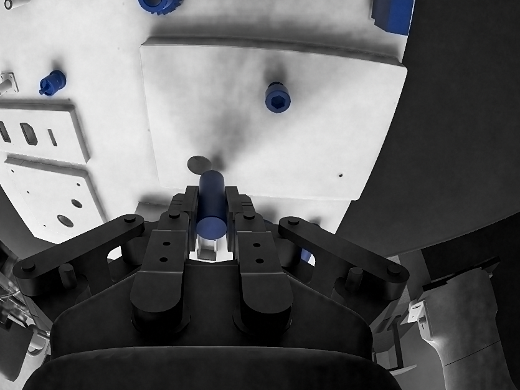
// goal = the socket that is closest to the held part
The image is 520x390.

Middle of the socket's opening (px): (199, 165)
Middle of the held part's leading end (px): (211, 180)
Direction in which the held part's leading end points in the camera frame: [-0.03, -0.35, 0.94]
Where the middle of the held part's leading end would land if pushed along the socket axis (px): (213, 172)
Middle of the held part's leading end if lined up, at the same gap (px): (197, 173)
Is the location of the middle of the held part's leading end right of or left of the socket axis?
Right
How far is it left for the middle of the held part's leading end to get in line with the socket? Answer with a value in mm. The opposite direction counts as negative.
10
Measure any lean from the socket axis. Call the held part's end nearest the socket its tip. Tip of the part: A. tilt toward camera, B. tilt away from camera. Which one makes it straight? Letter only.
A
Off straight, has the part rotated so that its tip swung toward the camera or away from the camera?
Away from the camera
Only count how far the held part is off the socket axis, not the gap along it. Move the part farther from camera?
No
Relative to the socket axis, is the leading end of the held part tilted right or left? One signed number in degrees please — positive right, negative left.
-5
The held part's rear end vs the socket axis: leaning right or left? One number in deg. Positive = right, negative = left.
5
